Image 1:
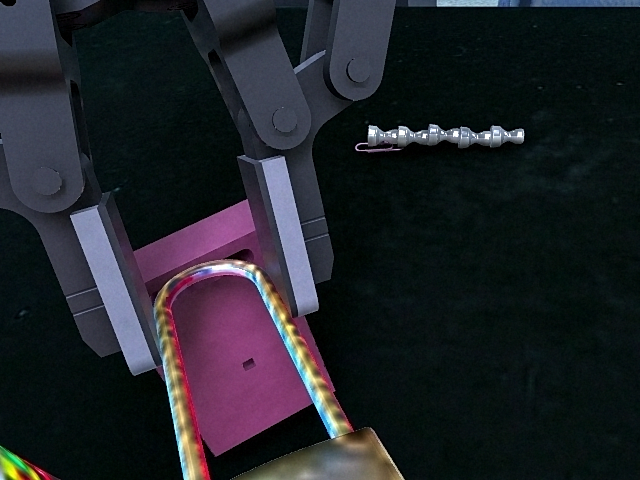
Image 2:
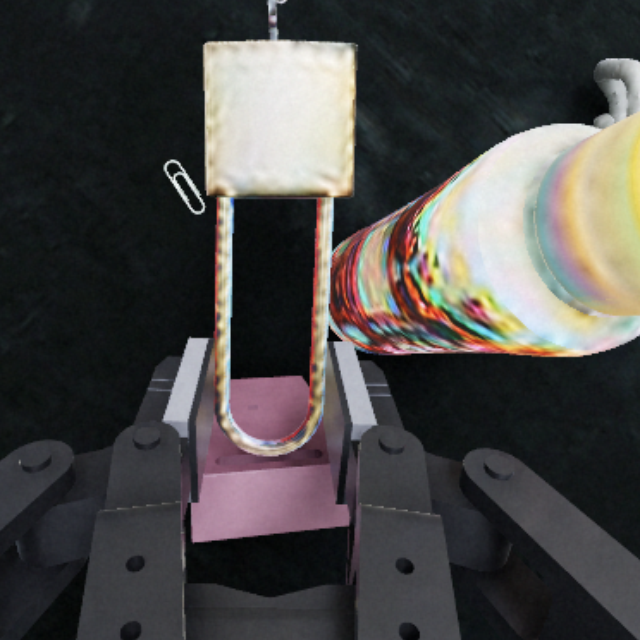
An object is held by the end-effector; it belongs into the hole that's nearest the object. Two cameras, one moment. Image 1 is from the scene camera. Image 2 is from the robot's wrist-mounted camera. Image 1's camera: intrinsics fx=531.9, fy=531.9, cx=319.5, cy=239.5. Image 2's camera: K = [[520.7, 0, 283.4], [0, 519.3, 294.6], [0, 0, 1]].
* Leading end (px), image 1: x=201, y=267
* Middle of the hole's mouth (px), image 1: x=203, y=277
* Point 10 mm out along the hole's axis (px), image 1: x=210, y=296
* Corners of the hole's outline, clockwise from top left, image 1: x=146, y=295, x=250, y=246, x=256, y=260, x=155, y=310
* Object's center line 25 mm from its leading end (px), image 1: x=224, y=320
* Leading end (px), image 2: x=268, y=455
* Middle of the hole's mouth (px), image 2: x=269, y=457
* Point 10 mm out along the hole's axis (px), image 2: x=270, y=424
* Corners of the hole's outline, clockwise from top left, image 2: x=214, y=457, x=320, y=448, x=325, y=457, x=215, y=466
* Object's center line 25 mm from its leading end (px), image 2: x=268, y=367
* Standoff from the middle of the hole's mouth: 3 mm
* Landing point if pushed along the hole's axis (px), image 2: x=268, y=466
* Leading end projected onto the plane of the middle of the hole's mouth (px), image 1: x=199, y=261
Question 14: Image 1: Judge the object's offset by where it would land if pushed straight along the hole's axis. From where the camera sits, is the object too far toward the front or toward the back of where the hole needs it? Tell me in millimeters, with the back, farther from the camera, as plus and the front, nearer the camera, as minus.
-5 mm
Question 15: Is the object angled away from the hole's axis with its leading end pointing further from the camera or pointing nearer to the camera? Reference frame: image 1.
Nearer
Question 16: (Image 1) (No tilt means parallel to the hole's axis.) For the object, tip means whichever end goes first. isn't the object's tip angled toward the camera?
yes
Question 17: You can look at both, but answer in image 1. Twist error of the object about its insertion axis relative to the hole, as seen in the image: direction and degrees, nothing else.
clockwise 10°
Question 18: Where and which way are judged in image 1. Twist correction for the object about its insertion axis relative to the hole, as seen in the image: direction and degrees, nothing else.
counterclockwise 10°
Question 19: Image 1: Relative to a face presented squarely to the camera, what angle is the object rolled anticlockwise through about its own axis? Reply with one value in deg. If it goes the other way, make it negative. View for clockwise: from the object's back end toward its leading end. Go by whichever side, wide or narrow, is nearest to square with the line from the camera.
-6
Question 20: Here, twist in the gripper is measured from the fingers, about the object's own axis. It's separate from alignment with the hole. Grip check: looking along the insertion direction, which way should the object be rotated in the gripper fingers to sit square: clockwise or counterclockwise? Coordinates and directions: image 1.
Counterclockwise
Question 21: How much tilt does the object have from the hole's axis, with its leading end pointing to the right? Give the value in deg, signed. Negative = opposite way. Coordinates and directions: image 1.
0
